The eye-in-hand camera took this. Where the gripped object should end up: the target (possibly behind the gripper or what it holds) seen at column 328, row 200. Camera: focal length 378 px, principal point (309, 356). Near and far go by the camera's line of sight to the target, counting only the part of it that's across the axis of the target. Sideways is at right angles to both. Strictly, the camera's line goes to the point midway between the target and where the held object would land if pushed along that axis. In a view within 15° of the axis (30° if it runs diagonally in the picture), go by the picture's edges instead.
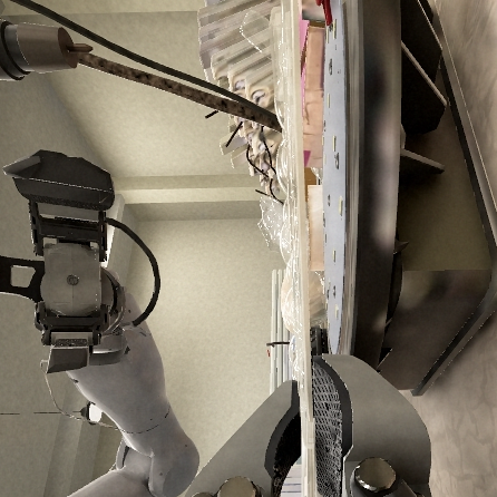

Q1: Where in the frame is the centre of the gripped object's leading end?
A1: (306, 235)
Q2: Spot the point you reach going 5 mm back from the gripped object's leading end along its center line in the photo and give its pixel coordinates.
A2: (296, 235)
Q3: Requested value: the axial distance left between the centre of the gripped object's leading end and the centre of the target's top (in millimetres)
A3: 11 mm
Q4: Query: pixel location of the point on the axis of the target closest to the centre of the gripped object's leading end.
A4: (305, 201)
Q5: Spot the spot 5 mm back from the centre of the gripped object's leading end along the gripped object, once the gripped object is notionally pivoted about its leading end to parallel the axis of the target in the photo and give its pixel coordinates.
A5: (296, 235)
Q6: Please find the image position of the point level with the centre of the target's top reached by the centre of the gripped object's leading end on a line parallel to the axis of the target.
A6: (330, 234)
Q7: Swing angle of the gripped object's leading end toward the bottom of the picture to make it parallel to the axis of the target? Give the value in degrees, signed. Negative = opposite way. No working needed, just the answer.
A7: 1
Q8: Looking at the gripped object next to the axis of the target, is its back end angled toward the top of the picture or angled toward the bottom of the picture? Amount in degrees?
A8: down, 1 deg
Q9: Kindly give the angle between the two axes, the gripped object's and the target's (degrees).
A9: 1 deg
